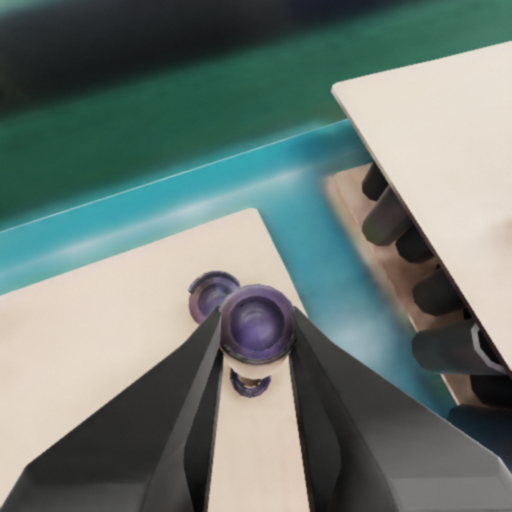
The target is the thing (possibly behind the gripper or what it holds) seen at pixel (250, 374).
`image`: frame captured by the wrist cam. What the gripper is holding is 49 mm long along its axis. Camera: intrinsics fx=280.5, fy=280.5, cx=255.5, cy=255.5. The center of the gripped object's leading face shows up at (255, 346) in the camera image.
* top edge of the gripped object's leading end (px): (255, 315)
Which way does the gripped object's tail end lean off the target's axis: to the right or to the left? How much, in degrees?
right, 1°
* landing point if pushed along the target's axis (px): (255, 350)
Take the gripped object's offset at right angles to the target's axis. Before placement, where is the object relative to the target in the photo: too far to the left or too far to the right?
It's too far to the right.
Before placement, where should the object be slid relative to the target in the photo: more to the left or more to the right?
It should be slid more to the left.
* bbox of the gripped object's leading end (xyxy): [224, 315, 285, 379]
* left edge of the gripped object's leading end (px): (224, 345)
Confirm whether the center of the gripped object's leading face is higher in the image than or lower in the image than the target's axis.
higher
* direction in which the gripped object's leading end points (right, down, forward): [-0.01, 0.48, 0.88]
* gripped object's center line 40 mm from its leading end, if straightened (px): (254, 336)
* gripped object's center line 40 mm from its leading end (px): (256, 324)
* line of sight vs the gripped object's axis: 11°
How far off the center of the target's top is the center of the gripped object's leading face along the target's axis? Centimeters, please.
Unclear from nearly end-on: about 2.80 to 4.70 cm. A side view would help.
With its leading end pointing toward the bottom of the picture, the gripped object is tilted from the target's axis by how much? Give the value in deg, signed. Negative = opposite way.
6
